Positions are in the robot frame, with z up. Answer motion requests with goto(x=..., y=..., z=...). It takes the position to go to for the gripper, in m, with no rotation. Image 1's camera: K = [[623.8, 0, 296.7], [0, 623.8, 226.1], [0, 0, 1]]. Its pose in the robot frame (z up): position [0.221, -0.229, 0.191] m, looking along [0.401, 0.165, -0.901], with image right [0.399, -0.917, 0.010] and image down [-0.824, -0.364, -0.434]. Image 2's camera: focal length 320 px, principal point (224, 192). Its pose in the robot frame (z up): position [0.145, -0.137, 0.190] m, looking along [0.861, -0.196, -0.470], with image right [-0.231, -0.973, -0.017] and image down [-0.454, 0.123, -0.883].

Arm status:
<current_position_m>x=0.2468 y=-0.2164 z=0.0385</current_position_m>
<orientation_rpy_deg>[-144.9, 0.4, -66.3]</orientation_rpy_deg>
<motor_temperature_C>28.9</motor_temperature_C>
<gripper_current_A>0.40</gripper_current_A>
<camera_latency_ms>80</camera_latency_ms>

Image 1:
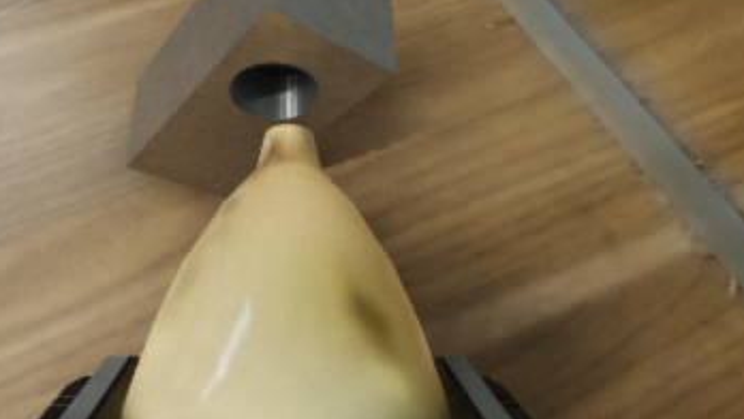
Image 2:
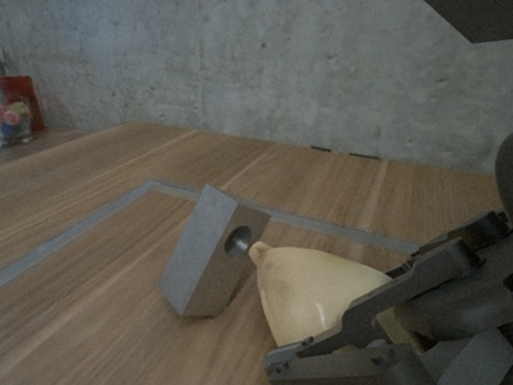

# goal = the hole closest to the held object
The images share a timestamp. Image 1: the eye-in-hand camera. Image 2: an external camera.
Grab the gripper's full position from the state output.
x=0.2468 y=-0.2164 z=0.0385
